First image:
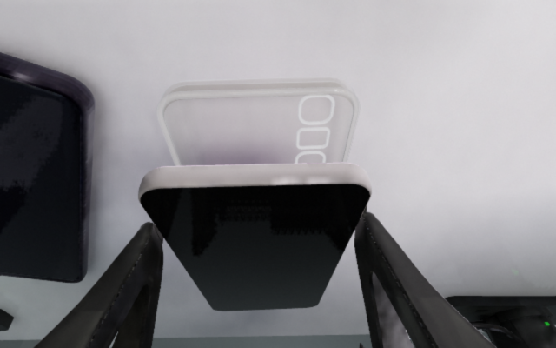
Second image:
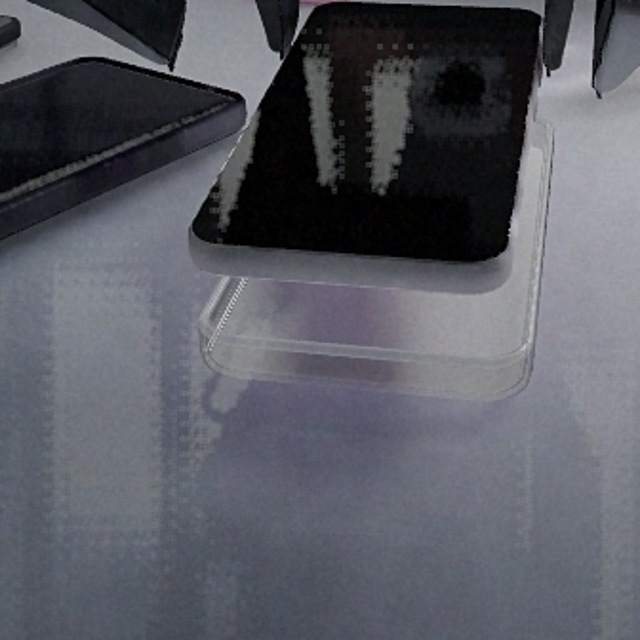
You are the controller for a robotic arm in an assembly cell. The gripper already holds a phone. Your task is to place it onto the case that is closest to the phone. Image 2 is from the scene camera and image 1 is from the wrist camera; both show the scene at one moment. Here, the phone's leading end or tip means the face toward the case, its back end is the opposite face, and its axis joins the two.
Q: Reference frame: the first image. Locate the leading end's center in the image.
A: (262, 255)

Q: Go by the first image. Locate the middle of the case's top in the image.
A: (265, 216)

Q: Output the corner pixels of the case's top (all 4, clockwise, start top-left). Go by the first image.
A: (145, 93), (368, 87), (320, 272), (216, 278)

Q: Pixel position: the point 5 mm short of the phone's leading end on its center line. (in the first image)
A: (262, 265)

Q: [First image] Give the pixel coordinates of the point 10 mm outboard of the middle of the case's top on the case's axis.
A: (266, 232)

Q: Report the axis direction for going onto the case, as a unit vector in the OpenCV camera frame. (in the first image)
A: [-0.05, -0.74, 0.67]

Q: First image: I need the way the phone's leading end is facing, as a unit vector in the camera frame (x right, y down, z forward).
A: [-0.04, -0.79, 0.61]

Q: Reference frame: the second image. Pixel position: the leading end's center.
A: (393, 137)

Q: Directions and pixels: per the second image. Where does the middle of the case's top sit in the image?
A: (402, 204)

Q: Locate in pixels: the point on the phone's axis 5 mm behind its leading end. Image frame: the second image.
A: (393, 119)

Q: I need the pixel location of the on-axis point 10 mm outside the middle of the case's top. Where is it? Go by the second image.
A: (403, 169)

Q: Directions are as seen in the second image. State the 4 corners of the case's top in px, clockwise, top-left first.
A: (317, 98), (557, 112), (533, 366), (183, 335)

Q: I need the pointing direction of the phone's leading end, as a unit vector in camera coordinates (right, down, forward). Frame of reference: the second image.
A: [0.03, 0.94, 0.33]

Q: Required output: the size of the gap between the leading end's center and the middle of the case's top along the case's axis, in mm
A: 20.4 mm

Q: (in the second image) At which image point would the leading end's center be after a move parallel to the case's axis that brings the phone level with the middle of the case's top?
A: (393, 210)

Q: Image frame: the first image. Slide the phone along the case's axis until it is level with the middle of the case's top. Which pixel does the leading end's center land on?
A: (261, 220)

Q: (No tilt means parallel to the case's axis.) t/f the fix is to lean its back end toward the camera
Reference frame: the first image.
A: true

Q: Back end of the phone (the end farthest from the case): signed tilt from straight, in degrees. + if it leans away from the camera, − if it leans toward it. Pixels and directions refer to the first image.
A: 4.9°

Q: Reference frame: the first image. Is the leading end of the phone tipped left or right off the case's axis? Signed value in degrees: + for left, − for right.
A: -0.6

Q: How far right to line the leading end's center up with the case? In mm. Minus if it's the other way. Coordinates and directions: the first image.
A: 2.0

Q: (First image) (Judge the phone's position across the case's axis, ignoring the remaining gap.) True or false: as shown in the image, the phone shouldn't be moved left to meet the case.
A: True

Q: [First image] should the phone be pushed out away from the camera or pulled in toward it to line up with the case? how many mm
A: pulled in toward the camera, 3.9 mm
